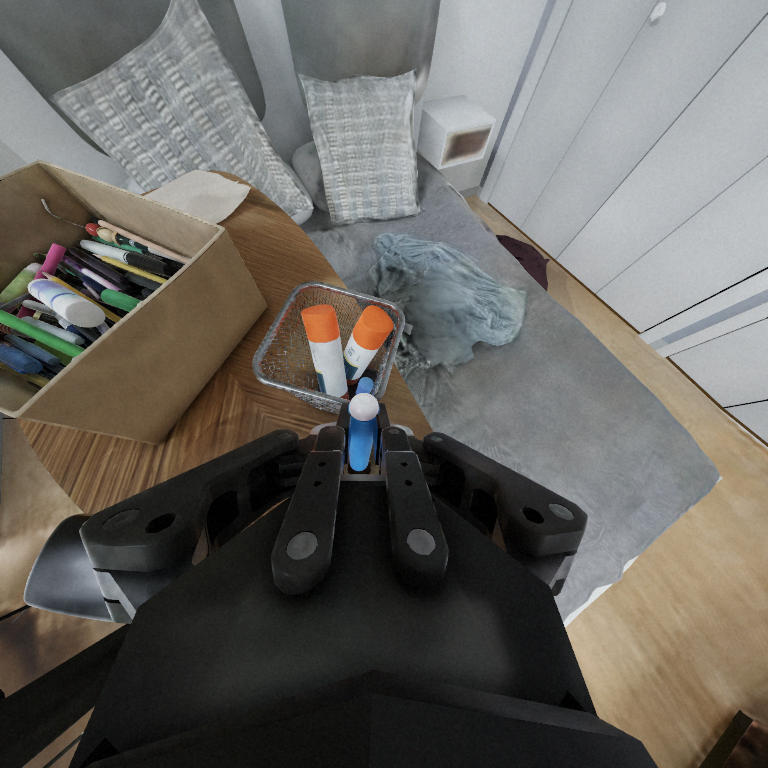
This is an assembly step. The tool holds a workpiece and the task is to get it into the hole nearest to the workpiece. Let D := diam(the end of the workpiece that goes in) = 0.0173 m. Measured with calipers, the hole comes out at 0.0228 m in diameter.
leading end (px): (359, 461)
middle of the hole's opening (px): (358, 467)
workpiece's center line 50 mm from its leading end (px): (361, 440)
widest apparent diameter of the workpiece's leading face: 19 px
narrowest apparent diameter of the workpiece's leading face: 18 px
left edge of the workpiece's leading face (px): (349, 461)
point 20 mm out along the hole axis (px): (358, 465)
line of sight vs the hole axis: 3 degrees
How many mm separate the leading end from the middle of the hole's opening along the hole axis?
Unclear when looking along the axis: probably 0 to 22 mm. A look from the side would help.
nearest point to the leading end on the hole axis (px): (358, 467)
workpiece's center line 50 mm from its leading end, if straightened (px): (357, 456)
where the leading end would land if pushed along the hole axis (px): (359, 461)
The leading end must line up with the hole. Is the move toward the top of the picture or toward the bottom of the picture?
down
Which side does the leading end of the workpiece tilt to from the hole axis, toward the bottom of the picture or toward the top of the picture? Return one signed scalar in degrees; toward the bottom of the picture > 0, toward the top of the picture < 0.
14
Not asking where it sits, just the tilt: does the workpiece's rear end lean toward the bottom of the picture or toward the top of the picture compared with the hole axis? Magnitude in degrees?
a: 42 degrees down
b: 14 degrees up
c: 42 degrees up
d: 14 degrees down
b
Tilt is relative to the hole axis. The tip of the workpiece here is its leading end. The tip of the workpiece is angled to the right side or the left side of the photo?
It is angled to the left side.
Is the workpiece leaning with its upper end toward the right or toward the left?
Its upper end is leaning toward the right.
